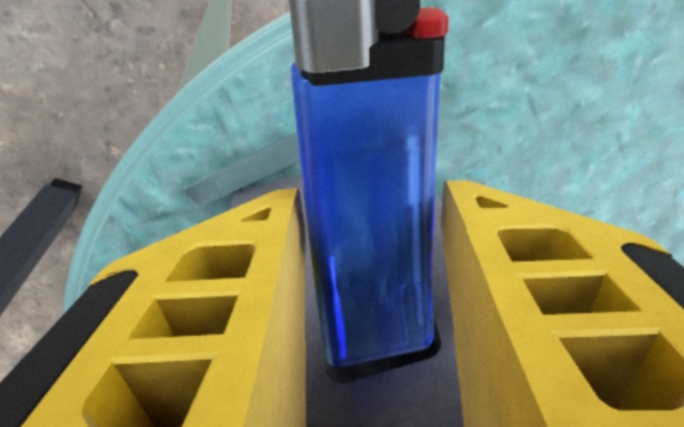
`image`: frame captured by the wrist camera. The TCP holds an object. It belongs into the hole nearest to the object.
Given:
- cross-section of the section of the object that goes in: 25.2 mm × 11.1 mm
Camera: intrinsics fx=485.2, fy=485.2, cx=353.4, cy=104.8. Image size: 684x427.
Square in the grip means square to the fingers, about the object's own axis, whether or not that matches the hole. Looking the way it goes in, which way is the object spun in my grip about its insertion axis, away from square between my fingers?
Counterclockwise
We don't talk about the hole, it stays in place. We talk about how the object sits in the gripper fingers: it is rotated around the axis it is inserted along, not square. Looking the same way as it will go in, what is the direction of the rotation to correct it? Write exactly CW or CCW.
CW
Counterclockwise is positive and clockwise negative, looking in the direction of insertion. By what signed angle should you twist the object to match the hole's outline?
-3°
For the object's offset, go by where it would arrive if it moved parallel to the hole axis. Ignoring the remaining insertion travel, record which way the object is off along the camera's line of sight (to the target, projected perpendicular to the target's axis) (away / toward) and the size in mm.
Toward, 2 mm
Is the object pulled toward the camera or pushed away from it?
pulled
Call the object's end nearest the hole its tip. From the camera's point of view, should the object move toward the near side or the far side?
Toward the far side.
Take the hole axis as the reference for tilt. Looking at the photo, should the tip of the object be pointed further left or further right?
It should be pointed further right.
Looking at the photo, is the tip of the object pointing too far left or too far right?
It's pointing too far left.
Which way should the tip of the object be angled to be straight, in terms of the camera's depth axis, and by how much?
Toward the camera, 3°
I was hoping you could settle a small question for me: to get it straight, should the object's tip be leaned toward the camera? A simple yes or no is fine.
Yes
